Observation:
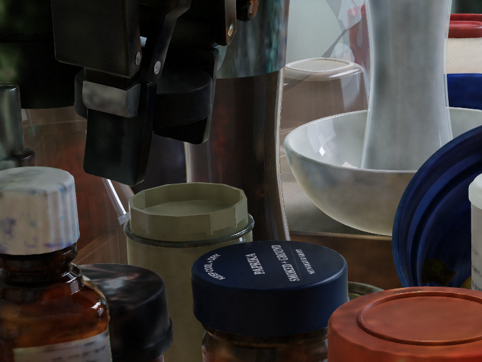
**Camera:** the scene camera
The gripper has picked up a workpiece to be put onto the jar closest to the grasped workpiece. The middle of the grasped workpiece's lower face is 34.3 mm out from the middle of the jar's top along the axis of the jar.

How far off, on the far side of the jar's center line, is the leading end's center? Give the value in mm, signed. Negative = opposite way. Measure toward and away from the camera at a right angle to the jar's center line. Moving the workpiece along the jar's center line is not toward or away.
1.8
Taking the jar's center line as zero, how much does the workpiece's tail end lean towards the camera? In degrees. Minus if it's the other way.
2.2
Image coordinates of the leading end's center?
x=143, y=108
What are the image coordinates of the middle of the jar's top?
x=187, y=198
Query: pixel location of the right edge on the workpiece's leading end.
x=211, y=109
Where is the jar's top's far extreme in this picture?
x=186, y=182
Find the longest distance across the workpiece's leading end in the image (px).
138 px
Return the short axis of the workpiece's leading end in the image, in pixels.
37 px
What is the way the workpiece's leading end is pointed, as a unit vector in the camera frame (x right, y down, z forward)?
[-0.03, 0.95, 0.31]
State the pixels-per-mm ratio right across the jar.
2.7
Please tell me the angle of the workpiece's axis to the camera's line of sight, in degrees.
74.6°
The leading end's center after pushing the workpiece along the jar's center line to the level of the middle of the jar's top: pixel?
x=148, y=199
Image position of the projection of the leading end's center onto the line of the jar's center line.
x=182, y=107
